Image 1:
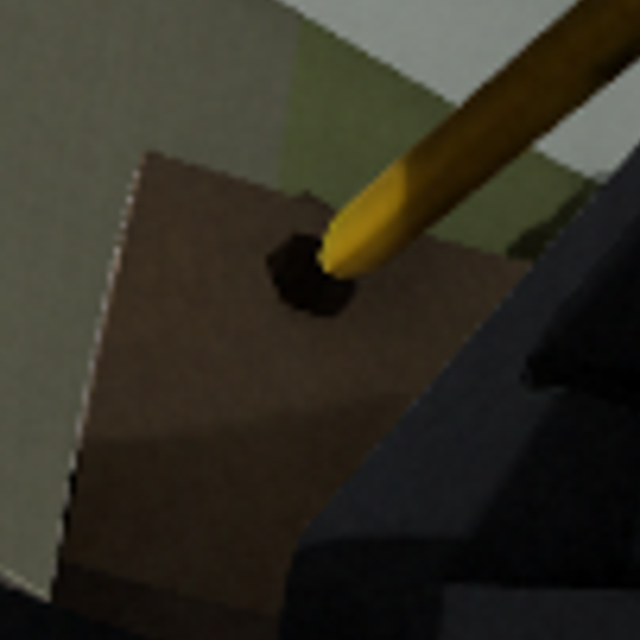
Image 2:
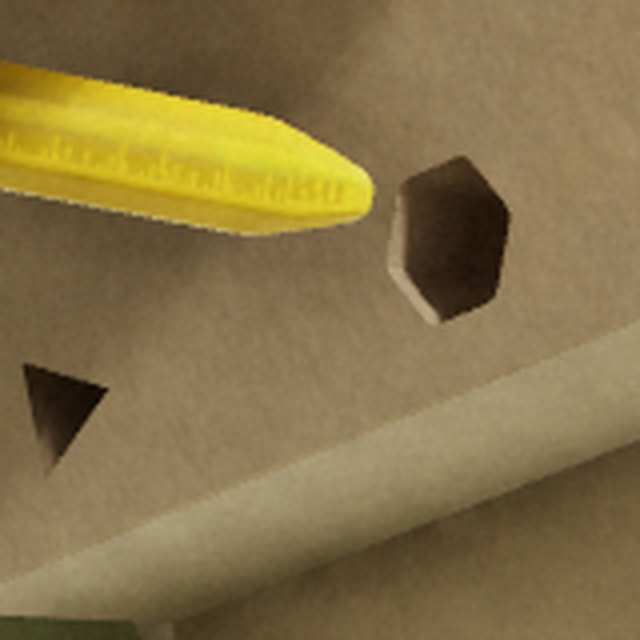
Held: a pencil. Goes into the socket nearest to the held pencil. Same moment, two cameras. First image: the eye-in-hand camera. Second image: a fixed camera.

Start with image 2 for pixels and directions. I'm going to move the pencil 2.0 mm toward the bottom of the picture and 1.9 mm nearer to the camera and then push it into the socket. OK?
No. Tilt the pencil's back end 2 degrees toward the bottom of the picture and 14 degrees nearer to the camera, pivoting on its leading end. Then make that move, and guide it straight in.
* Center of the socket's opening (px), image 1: (313, 274)
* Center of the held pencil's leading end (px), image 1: (332, 263)
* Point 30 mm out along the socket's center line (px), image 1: (382, 115)
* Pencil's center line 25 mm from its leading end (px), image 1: (436, 174)
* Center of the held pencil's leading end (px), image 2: (363, 197)
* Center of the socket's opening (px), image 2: (447, 240)
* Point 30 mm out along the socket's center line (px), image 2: (137, 195)
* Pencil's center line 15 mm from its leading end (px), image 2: (173, 159)
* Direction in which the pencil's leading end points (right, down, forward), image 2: [0.76, 0.06, 0.65]
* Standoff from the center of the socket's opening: 6.9 mm
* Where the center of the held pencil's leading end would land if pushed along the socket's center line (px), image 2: (430, 207)
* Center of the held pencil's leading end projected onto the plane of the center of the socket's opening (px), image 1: (318, 296)
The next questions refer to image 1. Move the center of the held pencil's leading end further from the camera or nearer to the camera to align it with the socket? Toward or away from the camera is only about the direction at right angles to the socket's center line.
Further
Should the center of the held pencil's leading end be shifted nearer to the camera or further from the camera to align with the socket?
Further
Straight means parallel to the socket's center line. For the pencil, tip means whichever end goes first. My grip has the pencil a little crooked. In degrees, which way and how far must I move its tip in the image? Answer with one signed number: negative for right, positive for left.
-13°
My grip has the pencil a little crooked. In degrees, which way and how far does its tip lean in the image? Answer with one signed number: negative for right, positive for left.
13°
